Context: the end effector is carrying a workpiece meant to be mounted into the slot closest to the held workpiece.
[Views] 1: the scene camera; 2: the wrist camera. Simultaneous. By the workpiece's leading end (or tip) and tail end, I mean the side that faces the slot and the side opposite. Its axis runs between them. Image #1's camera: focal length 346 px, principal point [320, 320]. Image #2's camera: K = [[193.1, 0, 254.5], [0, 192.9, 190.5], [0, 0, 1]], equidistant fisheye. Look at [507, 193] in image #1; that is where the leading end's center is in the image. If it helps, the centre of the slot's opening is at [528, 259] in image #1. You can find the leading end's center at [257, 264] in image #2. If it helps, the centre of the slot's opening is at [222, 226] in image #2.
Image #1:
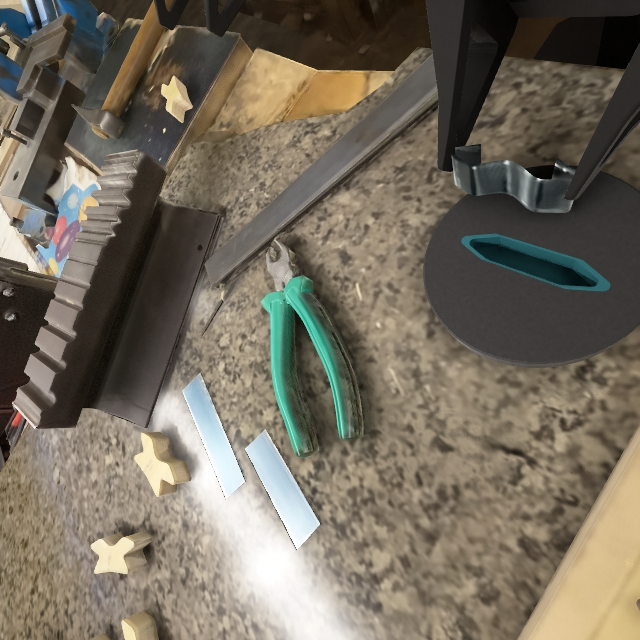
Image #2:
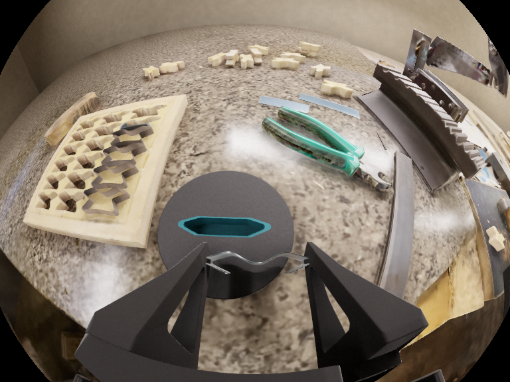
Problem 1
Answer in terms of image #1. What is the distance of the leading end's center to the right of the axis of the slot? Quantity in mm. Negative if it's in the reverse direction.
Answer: -8
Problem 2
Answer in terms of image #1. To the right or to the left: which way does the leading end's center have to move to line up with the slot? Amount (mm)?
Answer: right, 8 mm
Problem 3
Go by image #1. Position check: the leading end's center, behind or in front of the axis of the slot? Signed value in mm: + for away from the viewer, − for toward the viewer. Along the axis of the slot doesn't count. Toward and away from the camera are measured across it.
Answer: +37
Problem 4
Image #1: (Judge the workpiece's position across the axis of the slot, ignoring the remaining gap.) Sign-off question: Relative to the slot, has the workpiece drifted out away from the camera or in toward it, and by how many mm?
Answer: Out away from the camera, 37 mm
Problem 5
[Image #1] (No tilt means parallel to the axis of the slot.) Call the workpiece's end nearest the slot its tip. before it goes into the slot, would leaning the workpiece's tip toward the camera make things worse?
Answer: yes
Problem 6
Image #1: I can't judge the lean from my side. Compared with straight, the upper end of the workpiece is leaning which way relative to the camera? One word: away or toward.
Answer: away
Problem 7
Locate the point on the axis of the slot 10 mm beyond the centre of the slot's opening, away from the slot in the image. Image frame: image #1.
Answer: [528, 251]
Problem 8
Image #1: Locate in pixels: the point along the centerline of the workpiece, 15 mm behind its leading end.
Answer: [509, 173]
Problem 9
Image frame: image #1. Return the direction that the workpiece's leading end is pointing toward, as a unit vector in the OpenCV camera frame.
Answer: [0.40, 0.34, 0.85]
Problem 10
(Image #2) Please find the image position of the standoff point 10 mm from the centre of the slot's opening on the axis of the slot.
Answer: [221, 221]
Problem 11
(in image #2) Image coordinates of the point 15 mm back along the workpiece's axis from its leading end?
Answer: [257, 263]
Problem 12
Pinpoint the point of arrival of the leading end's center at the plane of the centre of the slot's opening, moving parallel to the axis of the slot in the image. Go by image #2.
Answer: [256, 265]
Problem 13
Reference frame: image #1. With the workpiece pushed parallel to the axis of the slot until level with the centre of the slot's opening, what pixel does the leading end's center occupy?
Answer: [507, 197]
